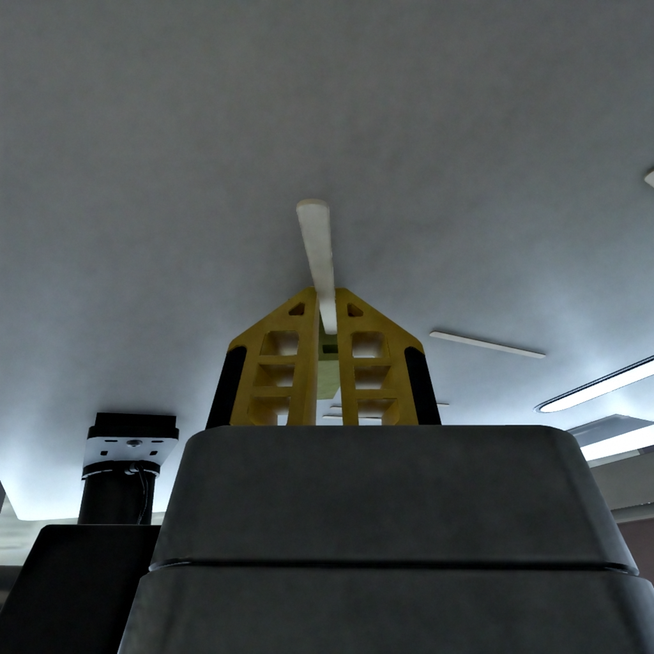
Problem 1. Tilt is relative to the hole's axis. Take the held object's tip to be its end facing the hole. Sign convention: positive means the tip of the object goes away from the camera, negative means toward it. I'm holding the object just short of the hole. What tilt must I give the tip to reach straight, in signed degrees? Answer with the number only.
-26
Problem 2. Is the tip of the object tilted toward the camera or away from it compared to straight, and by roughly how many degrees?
Away from the camera, 26°
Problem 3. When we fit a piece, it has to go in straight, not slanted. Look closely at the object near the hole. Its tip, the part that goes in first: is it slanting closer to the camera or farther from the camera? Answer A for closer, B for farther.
B
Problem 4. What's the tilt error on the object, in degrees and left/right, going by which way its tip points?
5° right
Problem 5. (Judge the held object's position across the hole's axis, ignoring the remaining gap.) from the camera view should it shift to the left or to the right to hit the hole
to the right
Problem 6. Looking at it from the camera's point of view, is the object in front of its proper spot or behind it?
behind
